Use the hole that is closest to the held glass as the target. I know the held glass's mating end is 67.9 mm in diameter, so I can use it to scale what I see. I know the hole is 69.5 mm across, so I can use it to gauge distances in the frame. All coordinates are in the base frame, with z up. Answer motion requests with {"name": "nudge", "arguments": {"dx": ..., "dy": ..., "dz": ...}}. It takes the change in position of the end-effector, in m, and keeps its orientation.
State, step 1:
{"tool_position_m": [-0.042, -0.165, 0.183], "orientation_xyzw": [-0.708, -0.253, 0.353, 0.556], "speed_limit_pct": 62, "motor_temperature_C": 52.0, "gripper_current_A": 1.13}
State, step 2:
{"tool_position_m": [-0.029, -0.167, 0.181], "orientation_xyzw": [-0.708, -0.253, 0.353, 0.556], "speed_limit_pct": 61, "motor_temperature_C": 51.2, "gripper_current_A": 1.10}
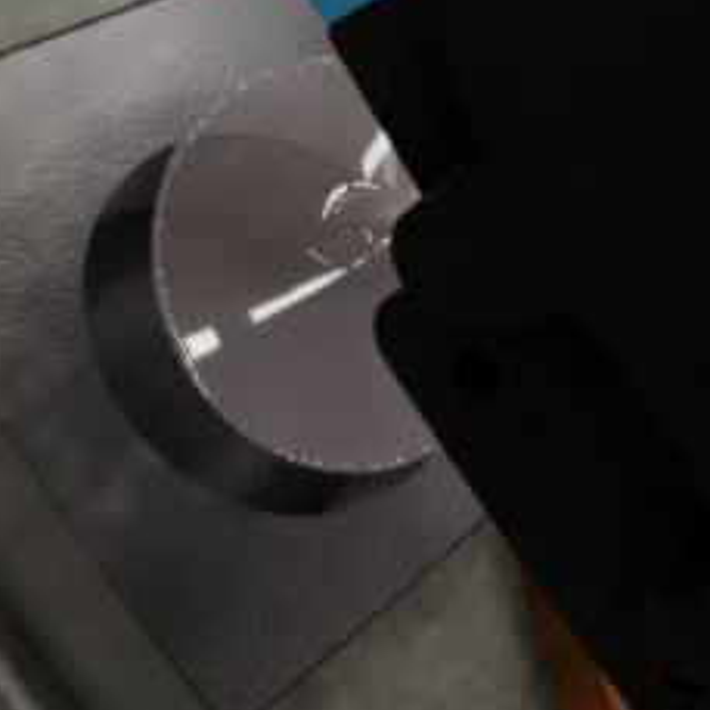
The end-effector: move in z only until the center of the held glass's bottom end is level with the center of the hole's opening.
{"name": "nudge", "arguments": {"dx": 0.000, "dy": 0.000, "dz": -0.017}}
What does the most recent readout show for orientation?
[-0.708, -0.253, 0.353, 0.556]
